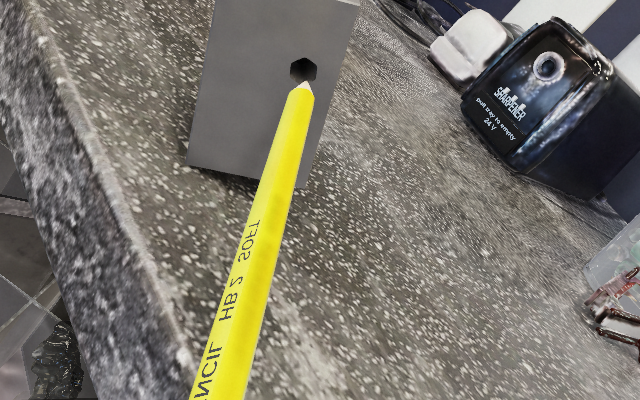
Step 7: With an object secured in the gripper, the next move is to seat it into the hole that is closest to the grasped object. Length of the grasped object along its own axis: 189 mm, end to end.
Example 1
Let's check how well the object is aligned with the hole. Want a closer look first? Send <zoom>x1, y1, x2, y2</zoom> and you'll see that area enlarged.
<zoom>250, 0, 380, 130</zoom>
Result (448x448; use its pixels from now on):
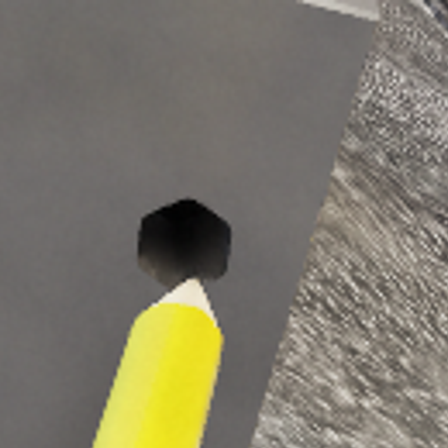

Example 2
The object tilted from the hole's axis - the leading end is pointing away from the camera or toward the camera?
away

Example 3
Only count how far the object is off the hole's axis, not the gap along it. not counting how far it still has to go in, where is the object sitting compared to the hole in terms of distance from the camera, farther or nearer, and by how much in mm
nearer, 2 mm

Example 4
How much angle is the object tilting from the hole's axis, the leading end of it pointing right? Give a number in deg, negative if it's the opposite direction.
7

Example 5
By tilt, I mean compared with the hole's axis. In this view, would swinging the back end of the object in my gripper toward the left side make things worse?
Yes
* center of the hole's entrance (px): [184, 246]
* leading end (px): [195, 277]
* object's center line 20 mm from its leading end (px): [167, 376]
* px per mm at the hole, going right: 11.8
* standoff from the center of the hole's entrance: 11 mm
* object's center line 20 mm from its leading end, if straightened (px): [202, 384]
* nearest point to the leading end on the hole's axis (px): [187, 297]
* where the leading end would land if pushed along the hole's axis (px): [192, 227]
